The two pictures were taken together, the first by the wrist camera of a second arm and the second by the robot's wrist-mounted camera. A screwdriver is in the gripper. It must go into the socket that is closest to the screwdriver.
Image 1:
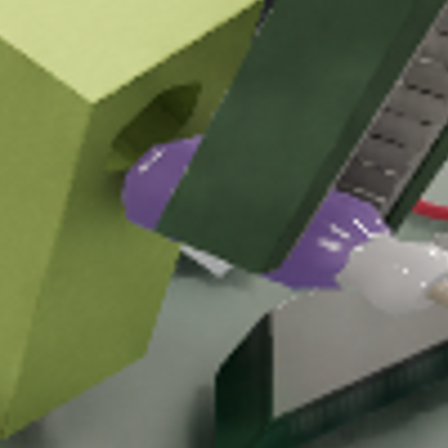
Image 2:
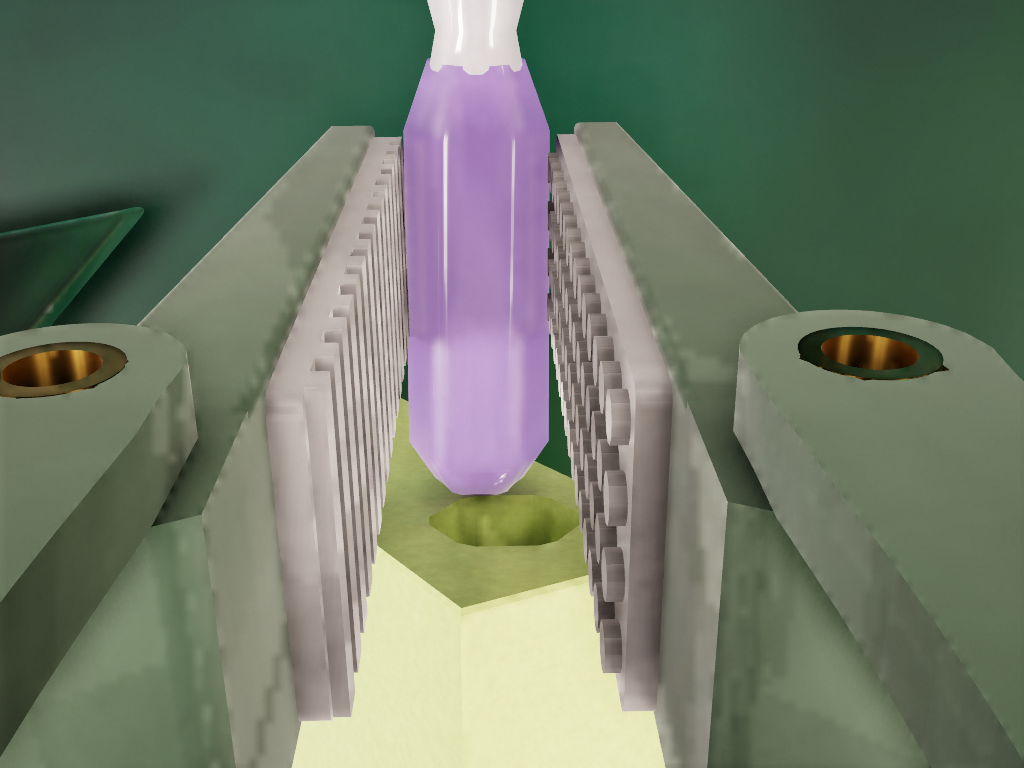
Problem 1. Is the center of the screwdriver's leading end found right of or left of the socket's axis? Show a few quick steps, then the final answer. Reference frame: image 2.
Leading end at (479, 474), socket at (505, 519)
Gap along the axis ≈ 2.9 mm
Pushed straight in, it lands at (479, 497)
Its miss has a component of 25.9 px left
Scale that way ≈ 8.58 px/mm
Offset = 25.9 / 8.58 = 3.0 mm
Answer: Left

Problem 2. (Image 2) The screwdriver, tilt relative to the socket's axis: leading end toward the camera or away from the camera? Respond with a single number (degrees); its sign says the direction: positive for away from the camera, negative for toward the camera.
10

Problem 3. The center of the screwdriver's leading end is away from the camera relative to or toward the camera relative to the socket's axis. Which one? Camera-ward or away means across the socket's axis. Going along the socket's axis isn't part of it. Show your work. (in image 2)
Image 2: leading end at (479, 474), socket at (505, 519)
Image 1: leading end at (147, 171), socket at (152, 127)
Let g be the gap along the axis, d the offset away from image 2's camera, and s the offset to the right in image 2
s ≈ -3.0 mm
In image 2 it looks 5.3 mm out along the axis: 0.94 g + 0.35 d = 5.3
In image 1 it looks 5.5 mm across the axis (down is positive): 0.9 d + 0.43 s = 5.5
Solving: g = 2.8 mm, d = 7.5 mm
Answer: Away

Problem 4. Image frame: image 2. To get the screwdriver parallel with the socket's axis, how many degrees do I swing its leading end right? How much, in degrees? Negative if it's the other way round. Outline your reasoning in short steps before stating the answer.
Leading end at (479, 474)
50 mm back along its center line: (475, 39)
If it were straight, that would be at (473, 36)
The difference has a component of 3.7 px right
At about 9.52 px/mm, that's 3.7 / 9.52 = 0.4 mm
Its tail end leans asin(0.4 / 50) = 0° that way
Answer: 0
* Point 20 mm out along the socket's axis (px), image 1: (228, 181)
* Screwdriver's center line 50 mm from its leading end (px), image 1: (375, 265)
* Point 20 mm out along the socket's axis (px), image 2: (504, 346)
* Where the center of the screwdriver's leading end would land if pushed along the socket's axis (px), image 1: (136, 163)
